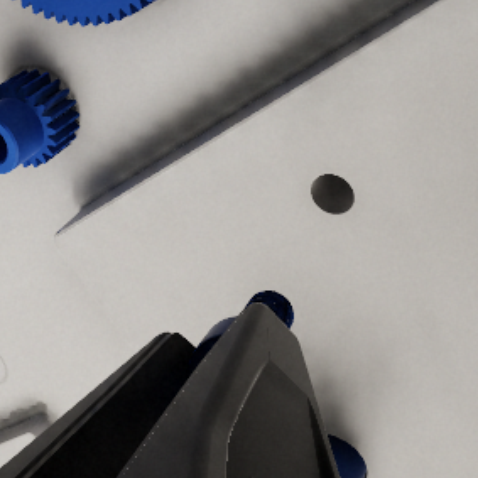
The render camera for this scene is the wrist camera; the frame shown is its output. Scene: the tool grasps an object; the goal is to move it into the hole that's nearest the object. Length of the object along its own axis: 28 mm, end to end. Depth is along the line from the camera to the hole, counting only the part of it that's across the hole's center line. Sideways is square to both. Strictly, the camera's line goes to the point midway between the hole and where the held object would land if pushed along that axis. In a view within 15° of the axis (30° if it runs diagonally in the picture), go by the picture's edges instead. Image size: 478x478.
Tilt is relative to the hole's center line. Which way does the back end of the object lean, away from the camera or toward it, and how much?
Toward the camera, 22 degrees.
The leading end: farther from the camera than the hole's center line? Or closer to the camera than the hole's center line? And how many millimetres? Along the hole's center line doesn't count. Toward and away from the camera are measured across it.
2.9 mm farther
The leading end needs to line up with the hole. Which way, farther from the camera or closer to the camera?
closer
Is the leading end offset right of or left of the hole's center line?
right
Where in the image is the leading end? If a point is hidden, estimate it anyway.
(270, 313)
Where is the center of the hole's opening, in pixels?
(332, 194)
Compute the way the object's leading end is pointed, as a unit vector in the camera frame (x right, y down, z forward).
[0.25, -0.07, 0.96]
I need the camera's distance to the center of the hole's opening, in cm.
17.3 cm
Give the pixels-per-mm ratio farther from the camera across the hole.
4.1
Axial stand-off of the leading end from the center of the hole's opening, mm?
35.9 mm
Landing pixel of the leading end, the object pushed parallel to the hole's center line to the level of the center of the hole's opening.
(333, 208)
